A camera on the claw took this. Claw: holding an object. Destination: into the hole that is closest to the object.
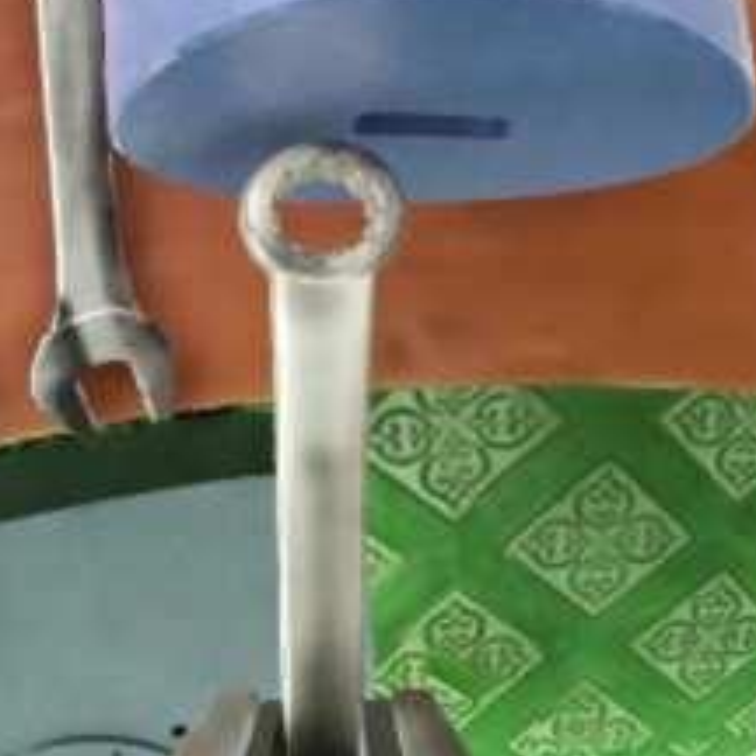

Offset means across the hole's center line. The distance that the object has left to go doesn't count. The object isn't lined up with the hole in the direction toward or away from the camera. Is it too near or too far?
Too near
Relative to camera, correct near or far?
Far
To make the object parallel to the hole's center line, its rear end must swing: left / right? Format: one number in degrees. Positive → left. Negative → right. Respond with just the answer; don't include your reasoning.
-4
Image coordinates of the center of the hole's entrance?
(434, 125)
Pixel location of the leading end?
(322, 144)
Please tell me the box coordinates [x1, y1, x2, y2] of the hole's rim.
[347, 112, 523, 140]
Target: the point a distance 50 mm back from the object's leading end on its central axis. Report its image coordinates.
(325, 648)
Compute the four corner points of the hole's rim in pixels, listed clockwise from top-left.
(359, 112), (523, 120), (502, 140), (347, 134)
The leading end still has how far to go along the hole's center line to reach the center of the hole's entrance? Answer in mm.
3.0 mm
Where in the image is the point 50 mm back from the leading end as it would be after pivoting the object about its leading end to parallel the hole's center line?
(358, 645)
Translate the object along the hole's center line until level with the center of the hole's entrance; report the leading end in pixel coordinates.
(320, 117)
